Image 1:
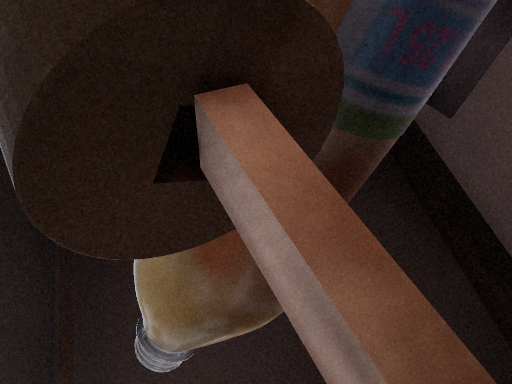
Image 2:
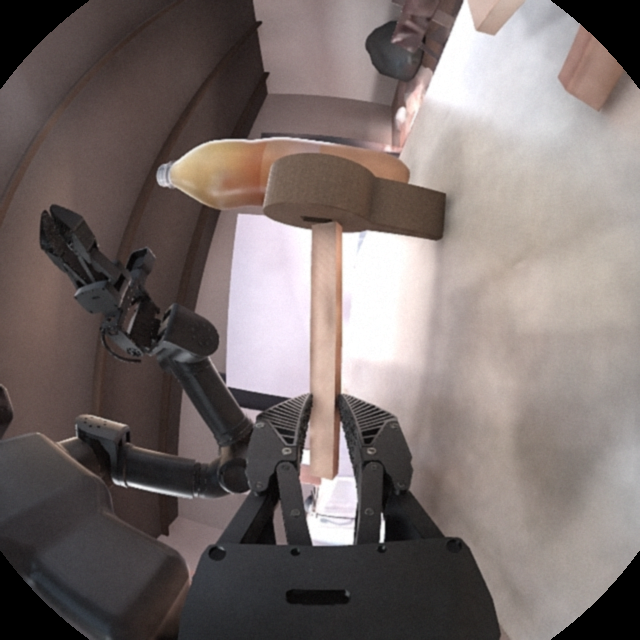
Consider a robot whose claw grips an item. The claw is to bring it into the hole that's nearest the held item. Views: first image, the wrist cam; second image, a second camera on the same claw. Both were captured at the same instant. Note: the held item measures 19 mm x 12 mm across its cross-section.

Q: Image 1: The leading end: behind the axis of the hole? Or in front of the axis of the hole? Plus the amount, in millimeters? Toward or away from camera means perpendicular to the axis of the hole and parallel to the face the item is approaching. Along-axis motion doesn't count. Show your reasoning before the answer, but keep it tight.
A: Image 1: leading end at (223, 126), hole at (196, 145)
Image 2: leading end at (327, 226), hole at (316, 220)
Let g be the gap along the axis, d the offset away from image 1's camera, and s the offset to the right in image 1
s ≈ 7.3 mm
In image 1 it looks -0.4 mm out along the axis: 0.75 g + 0.66 d - 0.02 s = -0.4
In image 2 it looks 3.2 mm out along the axis: 0.97 g + 0.18 d + 0.15 s = 3.2
Solving: g = 2.8 mm, d = -3.6 mm
Final answer: 3.6 mm in front
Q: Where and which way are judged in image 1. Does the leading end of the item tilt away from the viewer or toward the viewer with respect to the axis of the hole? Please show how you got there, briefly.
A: Leading end at (223, 126)
50 mm back along its center line: (330, 282)
If it were straight, that would be at (344, 306)
The difference has a component of 22.5 px toward the viewer
At about 2.3 px/mm, that's 22.5 / 2.3 = 9.8 mm
Its tail end leans asin(9.8 / 50) = 11° that way, so its leading end points away from the viewer
Final answer: Away
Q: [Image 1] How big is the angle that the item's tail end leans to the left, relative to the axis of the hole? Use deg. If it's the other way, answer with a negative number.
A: 0
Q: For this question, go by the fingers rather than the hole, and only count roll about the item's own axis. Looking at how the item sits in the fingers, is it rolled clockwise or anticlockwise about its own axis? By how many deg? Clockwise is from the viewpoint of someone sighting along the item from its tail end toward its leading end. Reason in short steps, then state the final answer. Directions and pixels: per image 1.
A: Across its leading end, its midline runs from (197, 133) to (248, 120)
Square in the fingers, that would run from (199, 122) to (246, 131)
So it's rolled about 26° anticlockwise
Final answer: 26° anticlockwise
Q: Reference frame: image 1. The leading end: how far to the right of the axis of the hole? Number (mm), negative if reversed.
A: 7.3
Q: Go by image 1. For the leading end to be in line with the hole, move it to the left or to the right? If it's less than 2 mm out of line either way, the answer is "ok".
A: Left
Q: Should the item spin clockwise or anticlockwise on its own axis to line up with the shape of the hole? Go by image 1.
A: Clockwise
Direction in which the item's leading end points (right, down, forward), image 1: [-0.39, -0.58, 0.71]
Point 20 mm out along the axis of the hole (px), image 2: (312, 246)
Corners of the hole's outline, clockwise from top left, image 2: (299, 215), (331, 219), (332, 224), (303, 221)
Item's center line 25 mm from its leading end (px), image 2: (326, 258)
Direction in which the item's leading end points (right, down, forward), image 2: [0.01, -1.00, 0.02]
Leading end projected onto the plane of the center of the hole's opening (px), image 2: (327, 222)
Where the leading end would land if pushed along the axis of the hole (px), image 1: (217, 118)
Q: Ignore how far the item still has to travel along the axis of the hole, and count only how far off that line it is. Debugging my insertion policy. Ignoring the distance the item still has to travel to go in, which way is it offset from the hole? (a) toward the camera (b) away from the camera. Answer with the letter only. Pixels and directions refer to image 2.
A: b
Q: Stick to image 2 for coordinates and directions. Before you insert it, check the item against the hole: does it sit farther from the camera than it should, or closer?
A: Farther
